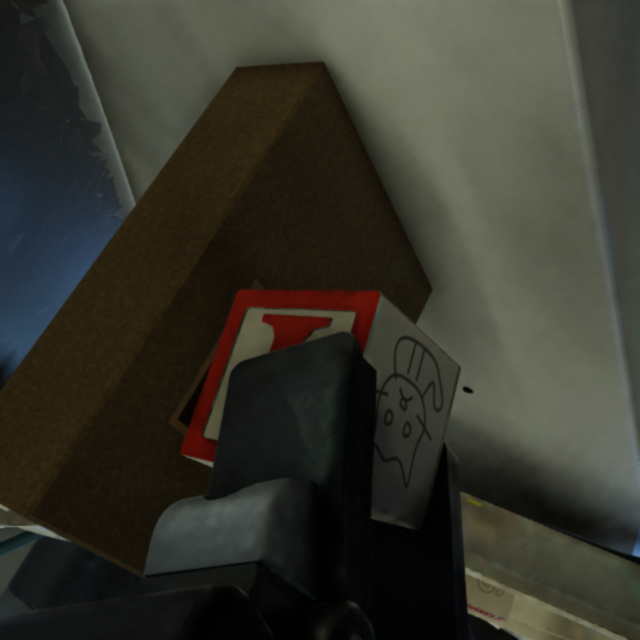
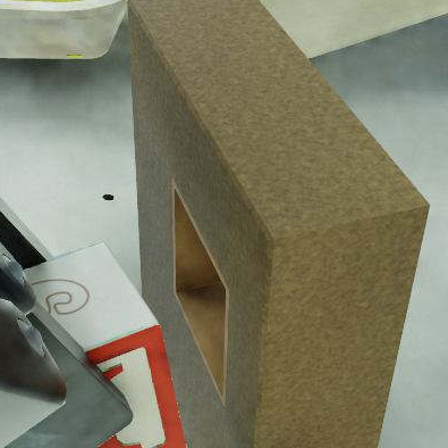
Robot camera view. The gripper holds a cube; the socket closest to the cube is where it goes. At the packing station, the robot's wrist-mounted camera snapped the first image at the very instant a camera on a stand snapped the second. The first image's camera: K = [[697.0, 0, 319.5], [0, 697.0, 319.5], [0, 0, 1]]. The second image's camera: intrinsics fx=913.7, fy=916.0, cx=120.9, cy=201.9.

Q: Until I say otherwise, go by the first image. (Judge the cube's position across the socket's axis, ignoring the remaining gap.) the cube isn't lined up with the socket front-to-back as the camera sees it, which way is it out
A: forward, toward the camera

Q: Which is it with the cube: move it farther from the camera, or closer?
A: Move it farther from the camera, 16.7 mm.

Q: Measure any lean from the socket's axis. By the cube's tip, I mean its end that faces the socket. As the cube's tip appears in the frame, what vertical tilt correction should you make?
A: Tip tilted up

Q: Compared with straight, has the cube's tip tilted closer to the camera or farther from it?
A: Farther from the camera.

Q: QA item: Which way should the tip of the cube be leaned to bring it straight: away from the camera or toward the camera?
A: The tip should be leaned 4° toward the camera.

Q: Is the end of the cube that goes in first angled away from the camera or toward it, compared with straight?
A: away

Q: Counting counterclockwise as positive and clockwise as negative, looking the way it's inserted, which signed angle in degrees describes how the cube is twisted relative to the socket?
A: 10°

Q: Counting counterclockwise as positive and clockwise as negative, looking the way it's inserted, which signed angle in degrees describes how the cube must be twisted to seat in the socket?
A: -10°
